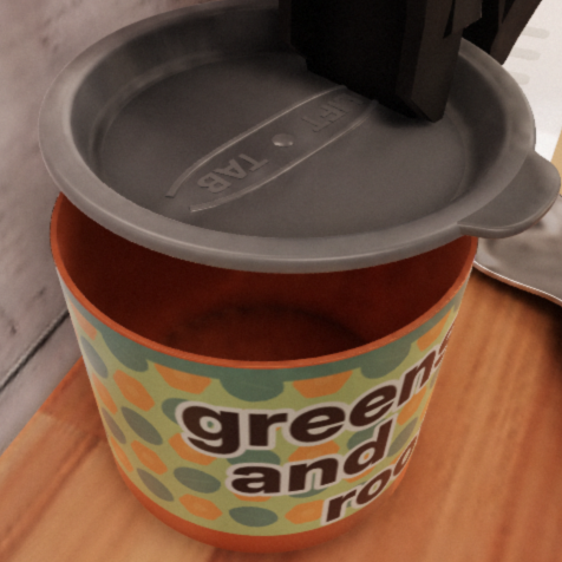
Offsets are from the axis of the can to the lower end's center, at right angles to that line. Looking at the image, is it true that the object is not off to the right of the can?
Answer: No
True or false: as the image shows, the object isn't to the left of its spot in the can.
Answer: True
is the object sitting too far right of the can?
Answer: yes
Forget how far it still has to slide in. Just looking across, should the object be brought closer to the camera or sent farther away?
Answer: closer
